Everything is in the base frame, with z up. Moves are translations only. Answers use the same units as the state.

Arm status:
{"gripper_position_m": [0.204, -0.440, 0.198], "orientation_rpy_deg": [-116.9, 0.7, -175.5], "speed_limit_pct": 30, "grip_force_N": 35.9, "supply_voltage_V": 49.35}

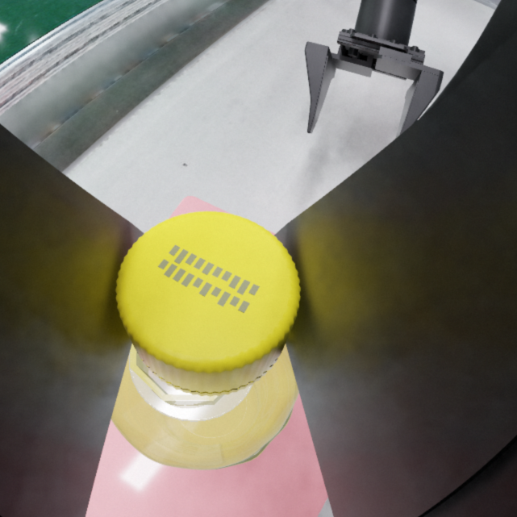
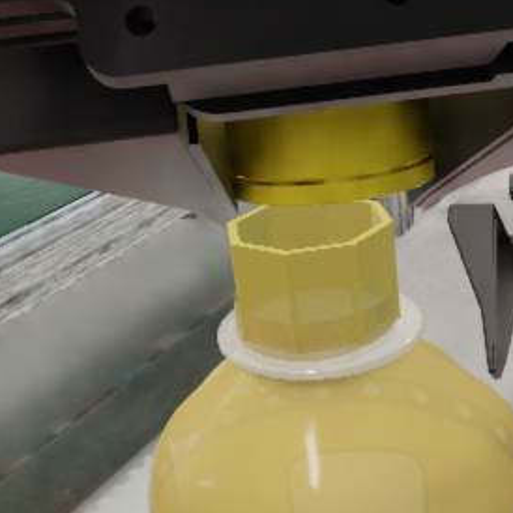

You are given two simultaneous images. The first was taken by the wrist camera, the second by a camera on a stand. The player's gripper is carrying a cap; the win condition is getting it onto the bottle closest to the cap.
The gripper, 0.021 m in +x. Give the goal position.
[0.225, -0.440, 0.198]
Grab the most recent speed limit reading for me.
30%
